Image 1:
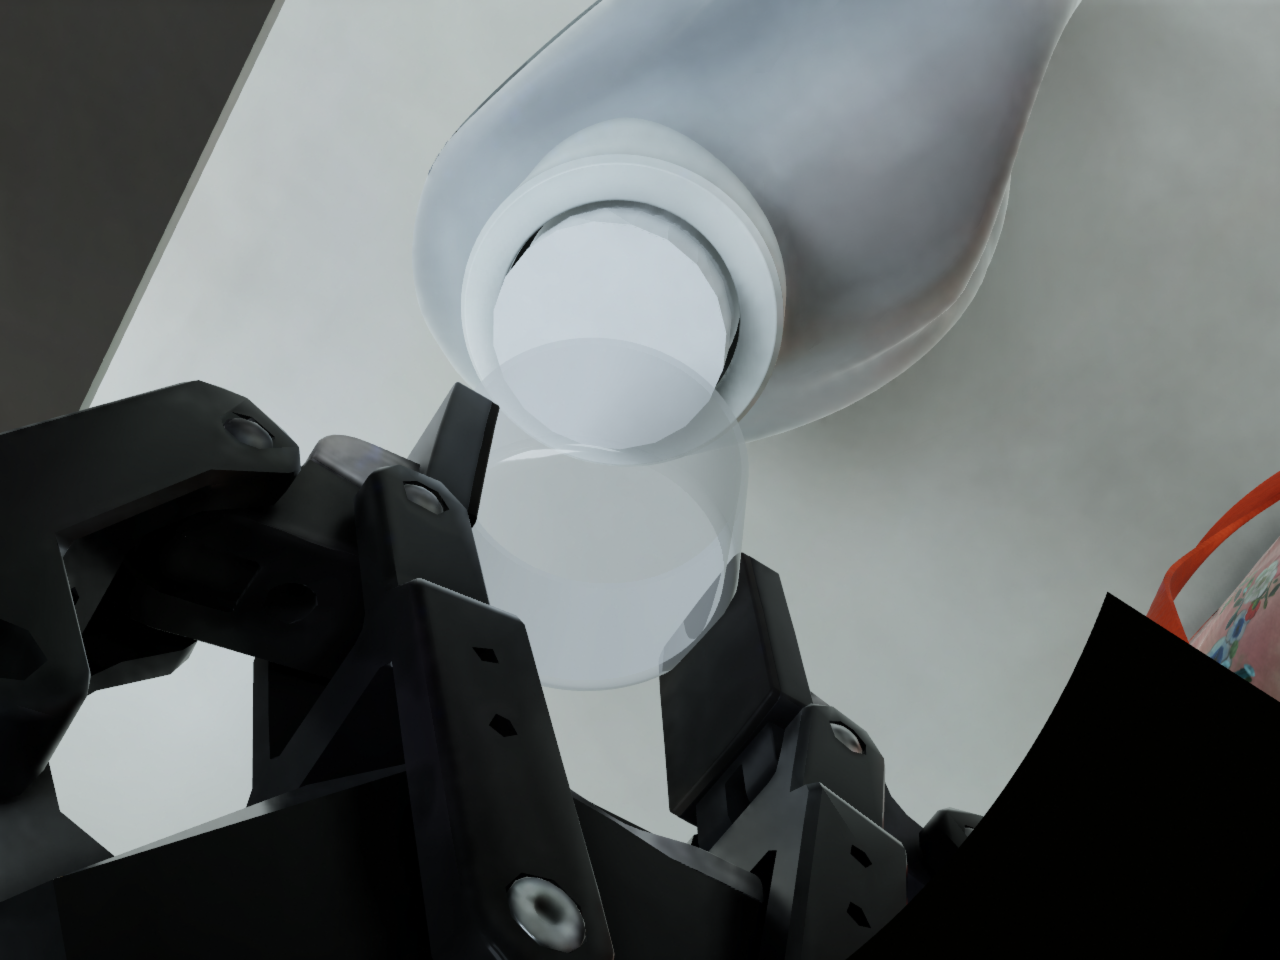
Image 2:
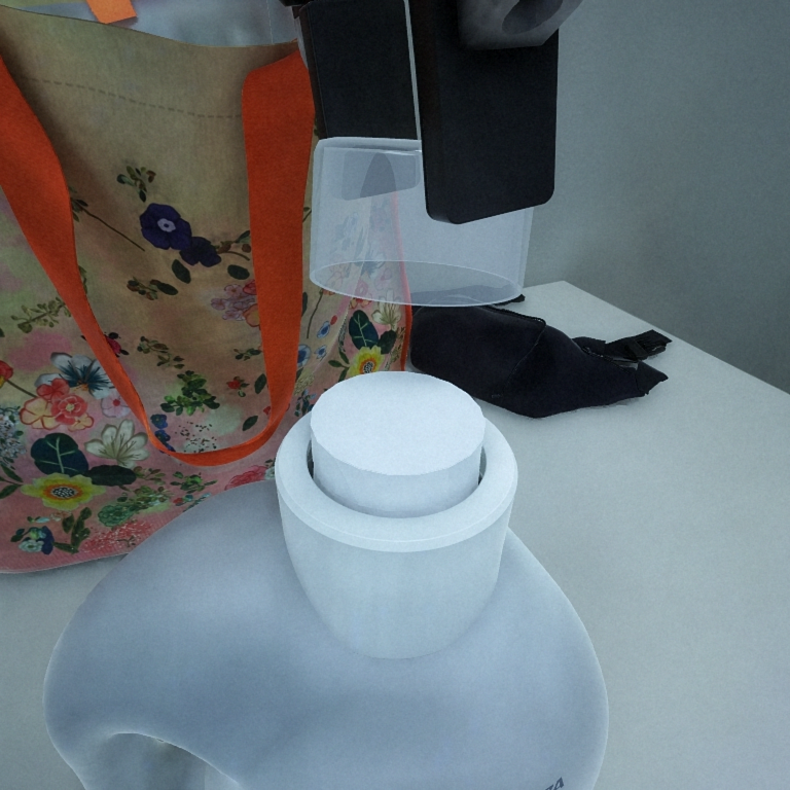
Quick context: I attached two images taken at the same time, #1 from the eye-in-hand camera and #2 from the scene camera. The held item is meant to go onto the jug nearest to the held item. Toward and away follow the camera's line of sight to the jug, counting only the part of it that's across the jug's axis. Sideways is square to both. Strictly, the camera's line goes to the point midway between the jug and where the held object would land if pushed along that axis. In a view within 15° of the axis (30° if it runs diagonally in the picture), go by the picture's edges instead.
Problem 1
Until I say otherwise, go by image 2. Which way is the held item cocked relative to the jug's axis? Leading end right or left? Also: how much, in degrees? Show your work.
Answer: Leading end at (415, 280)
20 mm back along its center line: (423, 182)
If it were straight, that would be at (421, 184)
The difference has a component of 1.8 px right
At about 5.0 px/mm, that's 1.8 / 5.0 = 0.4 mm
Its rear end leans asin(0.4 / 20) = 1° that way, so its leading end points left
Final answer: left, 1°
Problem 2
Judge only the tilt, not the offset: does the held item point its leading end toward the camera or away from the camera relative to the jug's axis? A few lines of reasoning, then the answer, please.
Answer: If it were straight, the held item would be seen about 68° from end-on
It's seen about 79° from end-on
Its rear end leans 79 - 68 = 11° away from the camera, so its leading end points toward the camera
Final answer: toward
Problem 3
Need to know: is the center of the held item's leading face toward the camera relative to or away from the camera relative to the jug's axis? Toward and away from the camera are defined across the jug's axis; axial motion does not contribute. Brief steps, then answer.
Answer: Image 2: leading end at (415, 280), jug at (398, 414)
Image 1: leading end at (598, 469), jug at (607, 339)
Let g be the gap along the axis, d the offset away from image 2's camera, and s the offset to the right in image 2
s ≈ 2.2 mm
In image 2 it looks 29.5 mm out along the axis: 0.8 g + 0.59 d - 0.01 s = 29.5
In image 1 it looks 8.9 mm across the axis (right is positive): 0.83 d - 0.55 s = 8.9
Solving: g = 27.9 mm, d = 12.2 mm
Final answer: away
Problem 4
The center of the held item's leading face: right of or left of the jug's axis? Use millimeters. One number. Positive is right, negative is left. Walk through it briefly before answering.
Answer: Leading end at (415, 280), jug at (398, 414)
Gap along the axis ≈ 27.8 mm
Pushed straight on, it lands at (408, 386)
Its miss has a component of 9.2 px right
Scale that way ≈ 4.18 px/mm
Offset = 9.2 / 4.18 = 2.2 mm
Final answer: +2.2
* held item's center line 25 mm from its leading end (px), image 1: (577, 569)
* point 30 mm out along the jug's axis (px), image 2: (404, 292)
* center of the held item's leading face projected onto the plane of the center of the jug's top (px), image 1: (628, 406)
